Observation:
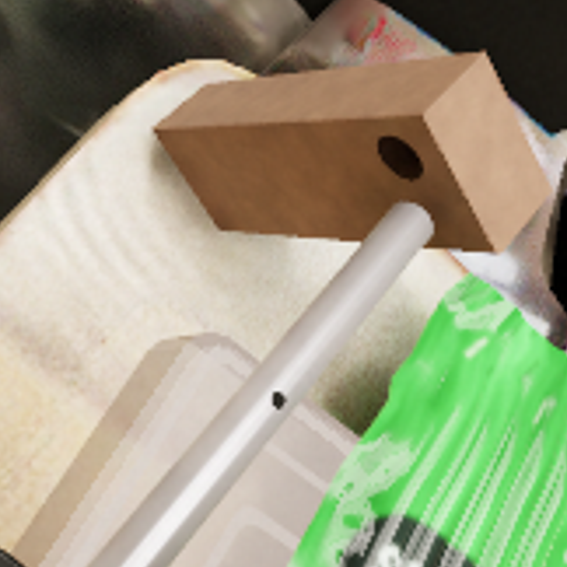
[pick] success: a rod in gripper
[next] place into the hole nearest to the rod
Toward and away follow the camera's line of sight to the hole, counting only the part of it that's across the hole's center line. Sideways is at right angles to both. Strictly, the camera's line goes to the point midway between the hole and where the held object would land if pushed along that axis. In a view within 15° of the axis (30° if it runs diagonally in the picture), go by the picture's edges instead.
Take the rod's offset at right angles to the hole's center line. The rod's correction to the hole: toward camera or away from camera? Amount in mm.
Toward camera, 2.5 mm.
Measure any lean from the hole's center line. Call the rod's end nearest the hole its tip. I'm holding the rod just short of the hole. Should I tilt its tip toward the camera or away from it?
Toward the camera.
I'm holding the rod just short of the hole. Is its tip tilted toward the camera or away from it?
Away from the camera.
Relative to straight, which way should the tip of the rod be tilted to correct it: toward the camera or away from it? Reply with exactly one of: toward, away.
toward
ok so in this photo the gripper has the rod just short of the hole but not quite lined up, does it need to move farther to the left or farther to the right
farther to the left
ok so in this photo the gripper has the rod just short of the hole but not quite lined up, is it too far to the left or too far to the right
too far to the right
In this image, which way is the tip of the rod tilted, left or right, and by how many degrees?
Left, 2.1 degrees
